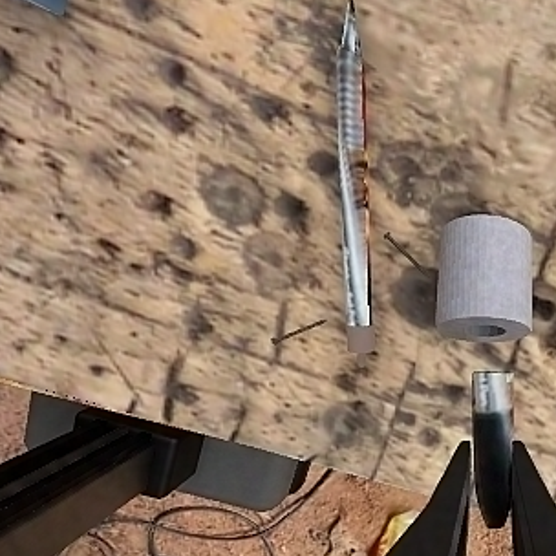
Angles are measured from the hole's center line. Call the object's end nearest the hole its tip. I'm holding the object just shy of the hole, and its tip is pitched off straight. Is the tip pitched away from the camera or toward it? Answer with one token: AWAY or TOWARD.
TOWARD
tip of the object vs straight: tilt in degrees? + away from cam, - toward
-12°
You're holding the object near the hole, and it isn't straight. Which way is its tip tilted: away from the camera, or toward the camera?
toward
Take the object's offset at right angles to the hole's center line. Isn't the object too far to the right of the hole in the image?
Yes
